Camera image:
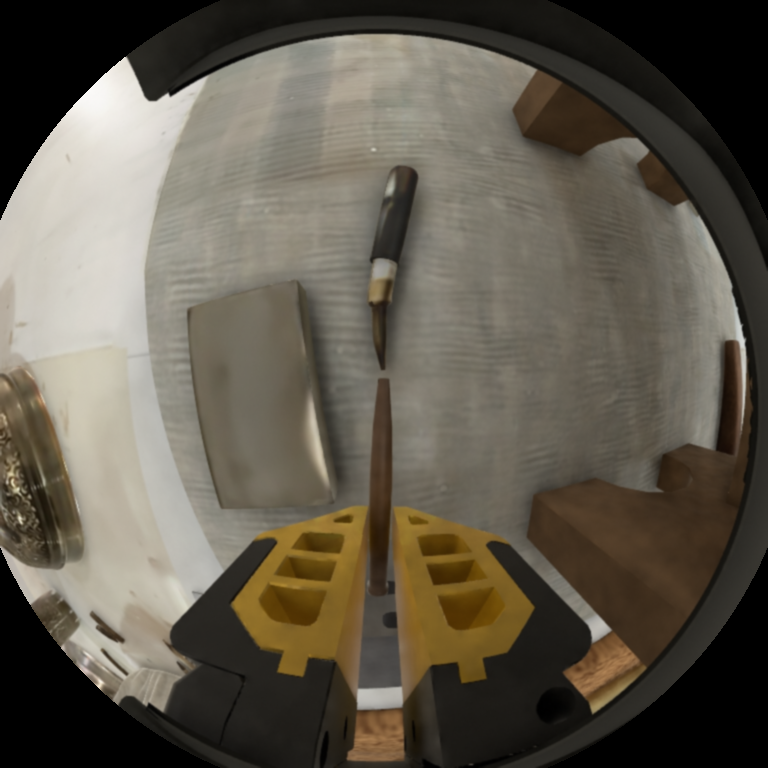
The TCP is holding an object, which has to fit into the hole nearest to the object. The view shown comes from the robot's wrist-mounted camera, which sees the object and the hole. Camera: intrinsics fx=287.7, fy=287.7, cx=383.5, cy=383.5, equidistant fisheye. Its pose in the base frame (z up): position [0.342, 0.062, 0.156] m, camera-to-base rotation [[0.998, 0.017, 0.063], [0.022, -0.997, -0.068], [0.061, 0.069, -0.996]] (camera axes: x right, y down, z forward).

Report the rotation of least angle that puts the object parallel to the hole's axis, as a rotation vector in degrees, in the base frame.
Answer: [-10, 0, 0]
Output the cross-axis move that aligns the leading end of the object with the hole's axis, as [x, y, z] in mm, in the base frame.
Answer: [7.3, 0.0, 0.4]
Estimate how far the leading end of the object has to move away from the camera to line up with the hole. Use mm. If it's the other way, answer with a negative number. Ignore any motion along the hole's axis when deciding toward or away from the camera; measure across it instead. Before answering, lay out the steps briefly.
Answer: Leading end at (377, 589), hole at (394, 619)
Gap along the axis ≈ 20.4 mm
Pushed straight in, it lands at (377, 619)
Its miss has a component of 0.5 px toward the camera
Scale that way ≈ 1.61 px/mm
Offset = 0.5 / 1.61 = 0.3 mm
=> +0.3
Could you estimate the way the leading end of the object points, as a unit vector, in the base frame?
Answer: [0.00, -0.98, -0.18]
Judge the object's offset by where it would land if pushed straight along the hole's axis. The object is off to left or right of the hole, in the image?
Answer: Left
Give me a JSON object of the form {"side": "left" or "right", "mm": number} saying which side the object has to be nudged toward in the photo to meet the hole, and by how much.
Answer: {"side": "right", "mm": 7.3}
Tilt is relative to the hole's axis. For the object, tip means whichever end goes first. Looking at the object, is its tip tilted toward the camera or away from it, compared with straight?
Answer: away
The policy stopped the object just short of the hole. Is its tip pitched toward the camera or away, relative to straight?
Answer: Its tip is pitched away from the camera.
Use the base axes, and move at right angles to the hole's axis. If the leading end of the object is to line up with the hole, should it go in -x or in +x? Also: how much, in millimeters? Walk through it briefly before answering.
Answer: Move right ≈ 7.3 mm, along [1.00, 0.00, 0.10]
Move away from the camera ≈ 0.3 mm, along [0.10, 0.00, -1.00]
x: 7.3 × 1.0 + 0.3 × 0.1 = 7.3 mm
=> +x, 7.3 mm
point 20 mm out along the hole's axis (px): (396, 590)
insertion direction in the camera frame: [-0.02, 1.00, 0.07]
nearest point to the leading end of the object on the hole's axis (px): (396, 589)
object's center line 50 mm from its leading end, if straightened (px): (379, 480)
